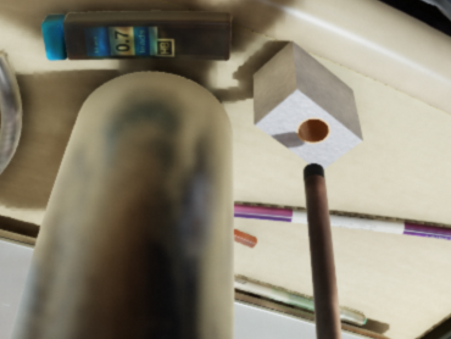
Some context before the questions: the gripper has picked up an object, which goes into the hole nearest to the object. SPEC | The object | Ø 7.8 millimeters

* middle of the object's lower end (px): [313, 169]
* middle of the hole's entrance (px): [313, 130]
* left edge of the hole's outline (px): [298, 132]
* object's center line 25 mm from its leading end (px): [318, 220]
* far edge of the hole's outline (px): [314, 142]
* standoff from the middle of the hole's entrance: 18 mm
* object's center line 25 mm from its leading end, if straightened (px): [318, 218]
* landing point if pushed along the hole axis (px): [310, 138]

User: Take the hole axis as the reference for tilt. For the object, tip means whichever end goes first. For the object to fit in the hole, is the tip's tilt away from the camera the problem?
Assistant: No

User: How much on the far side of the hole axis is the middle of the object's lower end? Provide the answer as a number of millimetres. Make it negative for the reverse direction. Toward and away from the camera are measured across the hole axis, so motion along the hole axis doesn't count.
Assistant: 4

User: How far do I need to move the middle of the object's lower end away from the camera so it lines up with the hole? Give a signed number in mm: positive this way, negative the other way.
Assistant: -4

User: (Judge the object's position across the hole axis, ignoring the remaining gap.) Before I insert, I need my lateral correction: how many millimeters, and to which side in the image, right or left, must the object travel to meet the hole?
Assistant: 2 mm, right

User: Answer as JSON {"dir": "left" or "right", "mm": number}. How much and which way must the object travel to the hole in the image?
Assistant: {"dir": "right", "mm": 2}
